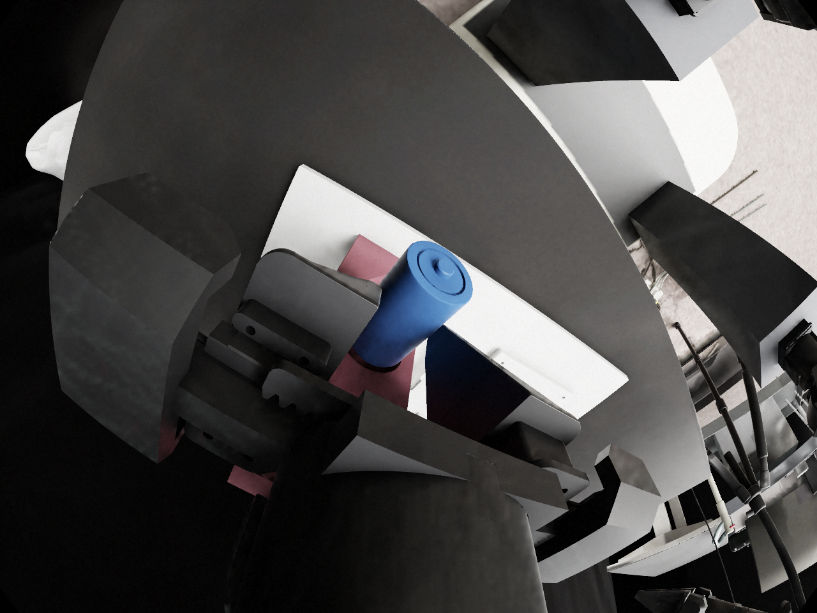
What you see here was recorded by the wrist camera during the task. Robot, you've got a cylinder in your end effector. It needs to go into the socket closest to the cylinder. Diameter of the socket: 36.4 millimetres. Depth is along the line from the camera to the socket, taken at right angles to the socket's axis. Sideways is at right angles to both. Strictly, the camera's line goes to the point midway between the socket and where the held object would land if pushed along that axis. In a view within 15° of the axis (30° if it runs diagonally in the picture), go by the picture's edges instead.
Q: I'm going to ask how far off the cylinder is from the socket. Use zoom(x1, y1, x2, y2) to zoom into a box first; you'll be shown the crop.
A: zoom(330, 180, 540, 390)
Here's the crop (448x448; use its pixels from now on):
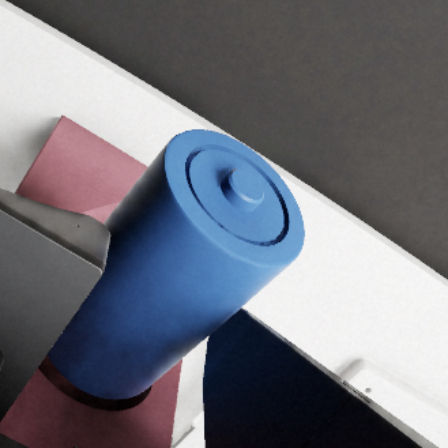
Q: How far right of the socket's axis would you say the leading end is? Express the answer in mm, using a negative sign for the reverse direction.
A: 0.2
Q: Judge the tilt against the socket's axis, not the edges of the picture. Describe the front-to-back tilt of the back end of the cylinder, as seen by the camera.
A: Leaning toward the camera
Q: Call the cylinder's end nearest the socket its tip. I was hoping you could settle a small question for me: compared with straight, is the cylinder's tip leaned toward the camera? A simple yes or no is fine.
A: No
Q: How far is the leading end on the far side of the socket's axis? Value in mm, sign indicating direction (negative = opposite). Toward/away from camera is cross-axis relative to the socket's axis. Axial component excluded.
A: 0.4
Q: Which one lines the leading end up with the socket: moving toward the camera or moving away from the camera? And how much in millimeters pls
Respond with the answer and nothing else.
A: toward, 0.4 mm
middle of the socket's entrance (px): (90, 348)
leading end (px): (100, 338)
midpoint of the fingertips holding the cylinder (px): (164, 281)
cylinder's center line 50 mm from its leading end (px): (216, 216)
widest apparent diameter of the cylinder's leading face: 136 px
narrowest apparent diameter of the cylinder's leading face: 104 px
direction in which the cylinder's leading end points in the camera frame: [-0.52, 0.54, 0.66]
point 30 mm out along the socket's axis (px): (155, 267)
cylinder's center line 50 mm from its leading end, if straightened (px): (217, 189)
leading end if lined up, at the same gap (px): (98, 338)
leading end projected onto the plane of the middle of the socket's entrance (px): (92, 348)
